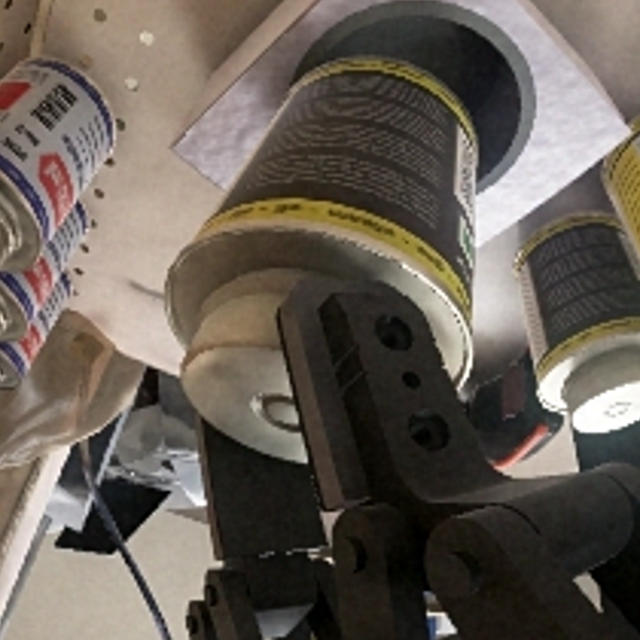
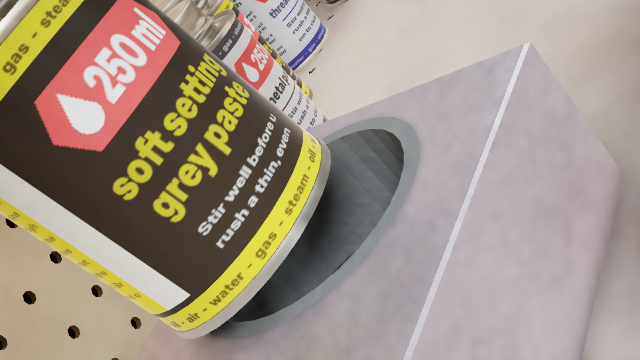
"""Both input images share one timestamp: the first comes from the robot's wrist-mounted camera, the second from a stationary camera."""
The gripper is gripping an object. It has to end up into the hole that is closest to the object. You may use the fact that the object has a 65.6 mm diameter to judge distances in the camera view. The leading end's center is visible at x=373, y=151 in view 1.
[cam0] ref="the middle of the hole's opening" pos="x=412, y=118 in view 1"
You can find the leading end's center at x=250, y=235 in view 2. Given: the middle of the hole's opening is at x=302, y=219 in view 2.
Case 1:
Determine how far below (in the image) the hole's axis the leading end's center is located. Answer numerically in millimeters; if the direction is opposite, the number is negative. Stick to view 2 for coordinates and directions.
13.5

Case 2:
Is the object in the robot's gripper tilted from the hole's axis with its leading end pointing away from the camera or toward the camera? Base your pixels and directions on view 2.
toward

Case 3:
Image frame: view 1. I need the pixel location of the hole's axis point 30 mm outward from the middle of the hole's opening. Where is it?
x=416, y=174

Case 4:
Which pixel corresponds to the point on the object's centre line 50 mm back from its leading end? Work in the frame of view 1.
x=340, y=255

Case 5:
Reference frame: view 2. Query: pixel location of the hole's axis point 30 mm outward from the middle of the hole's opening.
x=231, y=147

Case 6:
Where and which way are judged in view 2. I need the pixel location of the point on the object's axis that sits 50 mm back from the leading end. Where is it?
x=100, y=123

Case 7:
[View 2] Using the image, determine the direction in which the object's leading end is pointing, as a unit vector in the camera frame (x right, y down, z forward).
[0.74, 0.59, 0.33]

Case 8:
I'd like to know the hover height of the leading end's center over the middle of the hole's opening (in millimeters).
9.4 mm

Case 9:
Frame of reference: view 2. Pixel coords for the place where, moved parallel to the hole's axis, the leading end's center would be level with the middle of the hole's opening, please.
x=272, y=256

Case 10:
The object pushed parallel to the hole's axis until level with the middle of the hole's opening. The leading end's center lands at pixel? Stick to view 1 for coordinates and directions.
x=374, y=134
